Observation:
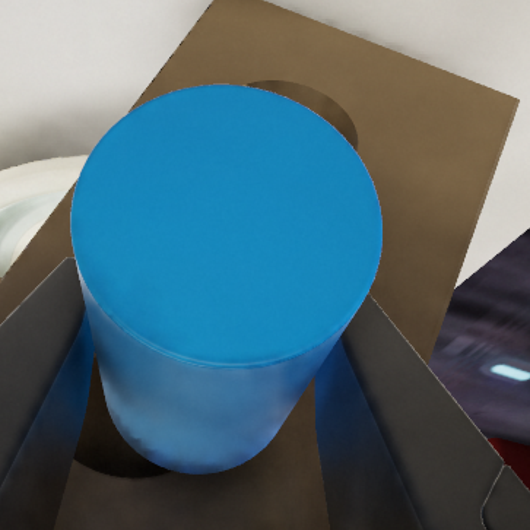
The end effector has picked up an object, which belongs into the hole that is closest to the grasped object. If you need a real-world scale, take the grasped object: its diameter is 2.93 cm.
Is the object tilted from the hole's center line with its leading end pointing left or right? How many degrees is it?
1 degree right
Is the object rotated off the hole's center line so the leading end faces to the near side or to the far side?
Far side
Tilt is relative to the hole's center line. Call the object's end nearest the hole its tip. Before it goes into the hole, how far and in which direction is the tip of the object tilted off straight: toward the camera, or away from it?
14° away from the camera
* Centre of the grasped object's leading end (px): (198, 380)
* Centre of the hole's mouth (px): (135, 389)
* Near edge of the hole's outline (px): (120, 477)
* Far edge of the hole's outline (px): (148, 311)
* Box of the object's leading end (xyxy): [104, 293, 290, 474]
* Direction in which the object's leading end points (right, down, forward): [-0.09, 0.34, 0.94]
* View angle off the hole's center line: 29 degrees
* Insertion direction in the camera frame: [-0.13, 0.56, 0.82]
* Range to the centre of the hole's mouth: 14.3 cm
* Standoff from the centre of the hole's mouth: 5.5 mm
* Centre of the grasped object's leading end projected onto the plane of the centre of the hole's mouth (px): (195, 397)
